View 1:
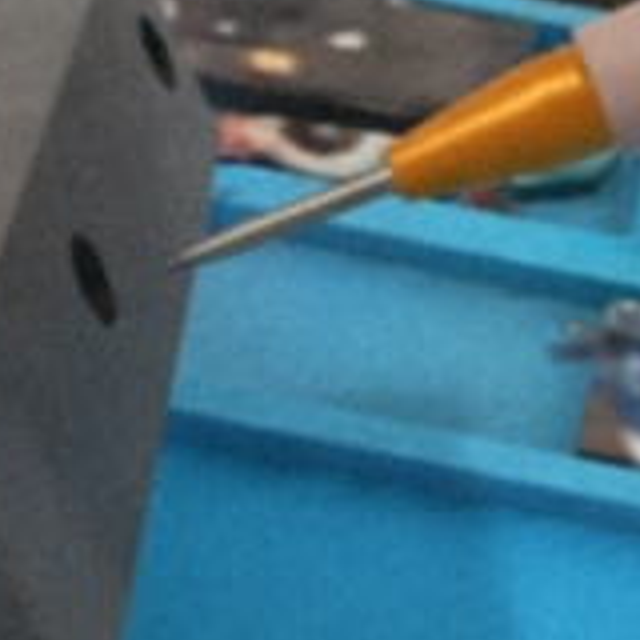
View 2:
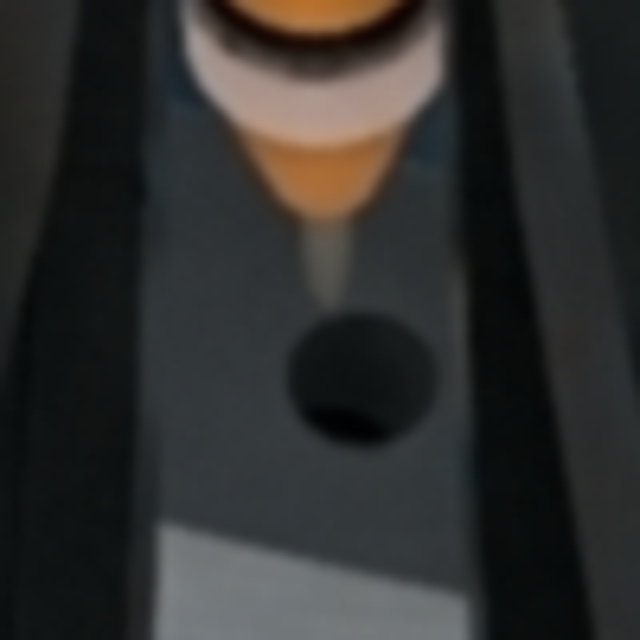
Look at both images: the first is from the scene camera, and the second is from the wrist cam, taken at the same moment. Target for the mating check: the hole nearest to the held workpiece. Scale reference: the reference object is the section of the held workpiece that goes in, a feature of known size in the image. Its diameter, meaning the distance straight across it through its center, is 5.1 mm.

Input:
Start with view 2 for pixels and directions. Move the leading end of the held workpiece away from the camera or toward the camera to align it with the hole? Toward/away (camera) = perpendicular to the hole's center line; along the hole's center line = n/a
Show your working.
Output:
View 2: leading end at (329, 302), hole at (362, 378)
View 1: leading end at (168, 267), hole at (93, 280)
Let g be the gap along the axis, d the offset away from view 2's camera, and s the offset to the right in view 2
s ≈ -2.6 mm
In view 2 it looks 3.3 mm out along the axis: 0.27 g + 0.96 d + 0.03 s = 3.3
In view 1 it looks 5.4 mm out along the axis: 0.96 g + 0.1 d - 0.27 s = 5.4
Solving: g = 4.7 mm, d = 2.2 mm
Answer: toward

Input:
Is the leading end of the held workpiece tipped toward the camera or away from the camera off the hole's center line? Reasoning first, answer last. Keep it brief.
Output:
If it were straight, the held workpiece would be seen about 17° from end-on
It's seen about 19° from end-on
Its back end leans 19 - 17 = 2° away from the camera, so its leading end points toward the camera
Answer: toward

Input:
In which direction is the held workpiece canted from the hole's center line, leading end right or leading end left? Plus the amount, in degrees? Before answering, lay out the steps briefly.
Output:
Leading end at (329, 302)
30 mm back along its center line: (320, 72)
If it were straight, that would be at (383, 106)
The difference has a component of 69.9 px left
At about 25.06 px/mm, that's 69.9 / 25.06 = 2.8 mm
Its back end leans asin(2.8 / 30) = 5° that way, so its leading end points right
Answer: right, 5 degrees
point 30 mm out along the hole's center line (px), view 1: (472, 129)
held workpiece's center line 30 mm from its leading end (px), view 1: (545, 115)
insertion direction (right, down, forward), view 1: [-0.92, 0.37, 0.13]
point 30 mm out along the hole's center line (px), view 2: (421, 202)
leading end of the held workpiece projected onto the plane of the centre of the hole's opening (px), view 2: (322, 327)
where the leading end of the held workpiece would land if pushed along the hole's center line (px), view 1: (111, 290)
